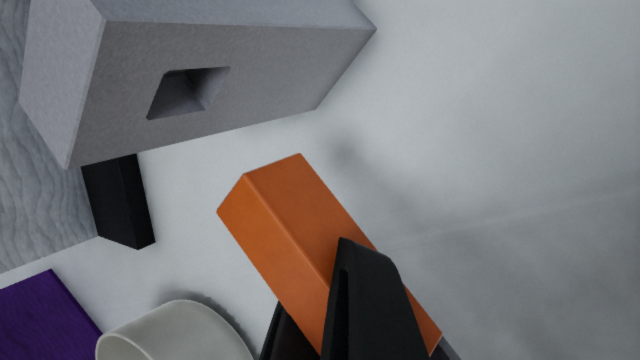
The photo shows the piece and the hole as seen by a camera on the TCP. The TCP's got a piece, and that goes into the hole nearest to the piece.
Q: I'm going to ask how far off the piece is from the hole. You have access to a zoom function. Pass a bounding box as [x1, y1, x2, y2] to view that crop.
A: [70, 0, 390, 320]
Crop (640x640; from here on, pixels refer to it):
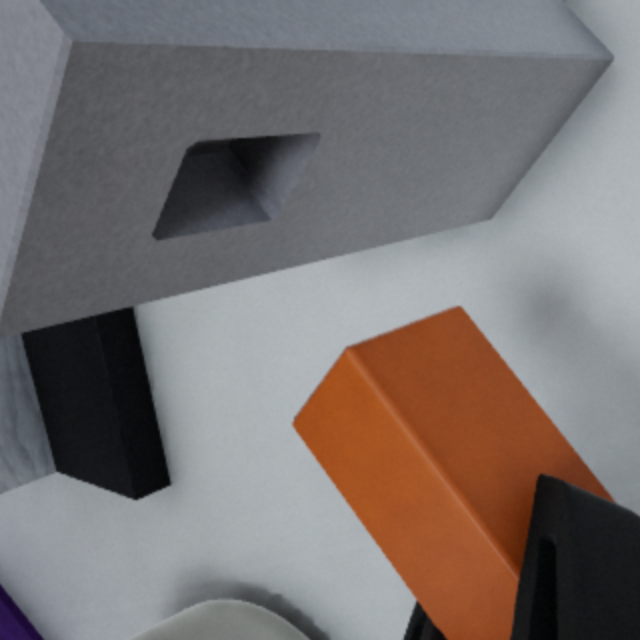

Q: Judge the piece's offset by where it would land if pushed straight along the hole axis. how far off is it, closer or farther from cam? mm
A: closer, 3.6 mm

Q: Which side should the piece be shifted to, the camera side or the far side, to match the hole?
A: The far side, 3.6 mm.

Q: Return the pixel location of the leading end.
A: [376, 360]

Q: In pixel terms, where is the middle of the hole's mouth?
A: [239, 185]

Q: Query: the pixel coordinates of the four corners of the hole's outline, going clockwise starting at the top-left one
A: [189, 141], [324, 131], [277, 219], [149, 242]

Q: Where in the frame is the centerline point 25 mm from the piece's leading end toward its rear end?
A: [505, 531]

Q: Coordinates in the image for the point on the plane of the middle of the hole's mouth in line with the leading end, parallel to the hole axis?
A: [230, 172]

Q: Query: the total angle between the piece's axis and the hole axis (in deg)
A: 1°
